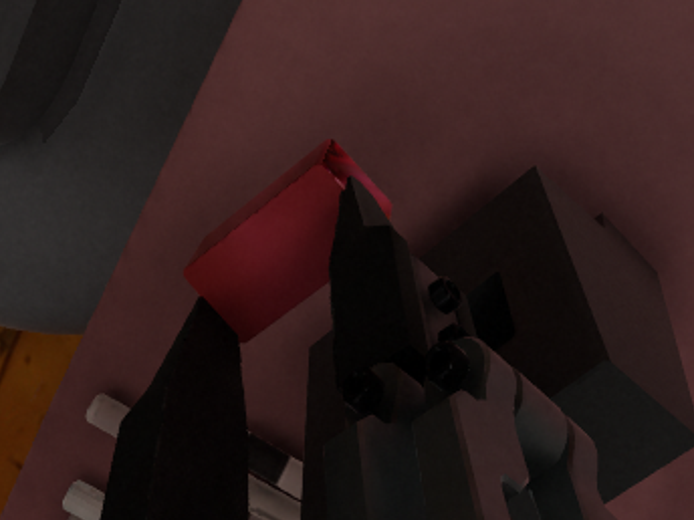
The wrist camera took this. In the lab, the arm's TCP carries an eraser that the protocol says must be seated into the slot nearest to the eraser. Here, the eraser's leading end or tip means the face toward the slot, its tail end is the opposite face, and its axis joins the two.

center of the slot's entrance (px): (430, 359)
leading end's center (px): (319, 276)
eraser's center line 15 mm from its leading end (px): (271, 223)
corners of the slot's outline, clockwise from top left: (357, 379), (499, 269), (516, 335), (359, 451)
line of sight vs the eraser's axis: 75 deg
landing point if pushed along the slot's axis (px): (434, 367)
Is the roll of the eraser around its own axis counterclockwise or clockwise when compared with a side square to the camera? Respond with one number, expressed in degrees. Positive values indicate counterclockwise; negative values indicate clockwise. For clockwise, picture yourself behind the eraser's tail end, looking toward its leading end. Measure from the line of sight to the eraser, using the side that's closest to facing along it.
-27
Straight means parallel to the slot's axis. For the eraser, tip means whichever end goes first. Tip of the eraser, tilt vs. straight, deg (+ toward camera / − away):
9°
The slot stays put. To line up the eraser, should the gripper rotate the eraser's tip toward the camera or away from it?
Rotate the tip 9° away from the camera.
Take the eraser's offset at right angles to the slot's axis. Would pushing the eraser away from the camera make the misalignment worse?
No
